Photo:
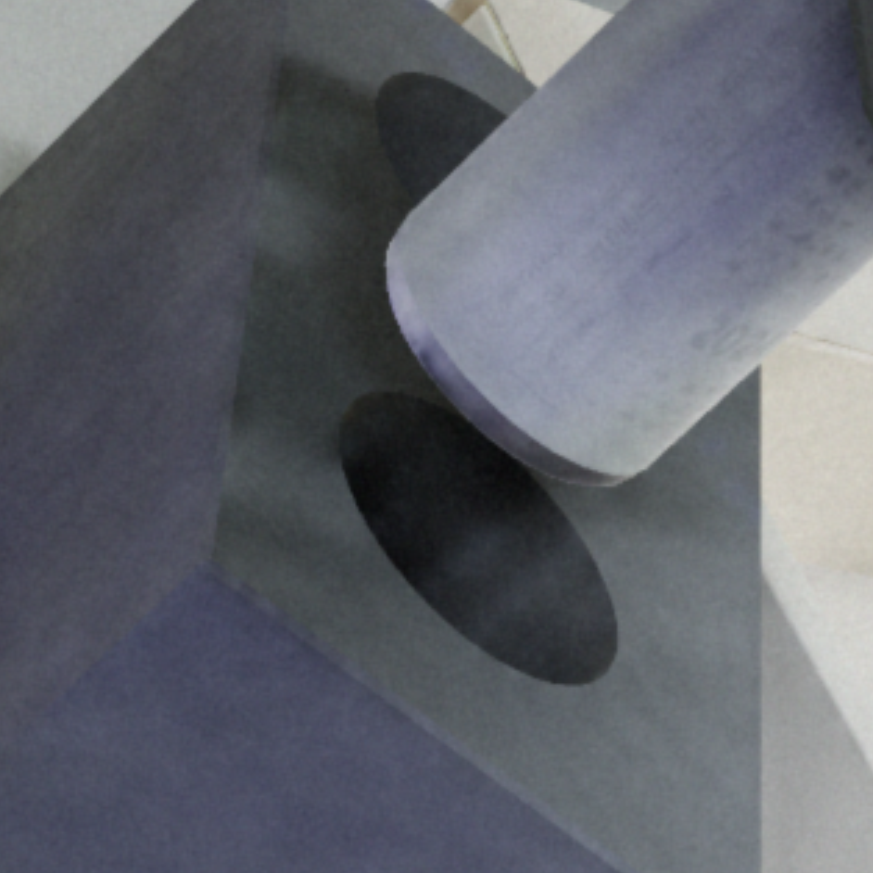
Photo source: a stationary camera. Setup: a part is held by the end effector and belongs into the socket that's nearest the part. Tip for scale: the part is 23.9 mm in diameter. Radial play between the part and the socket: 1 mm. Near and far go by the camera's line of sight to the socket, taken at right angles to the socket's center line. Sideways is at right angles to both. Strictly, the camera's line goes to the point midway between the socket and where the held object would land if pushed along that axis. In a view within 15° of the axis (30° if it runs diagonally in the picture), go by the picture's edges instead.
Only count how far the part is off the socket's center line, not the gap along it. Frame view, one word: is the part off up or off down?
up
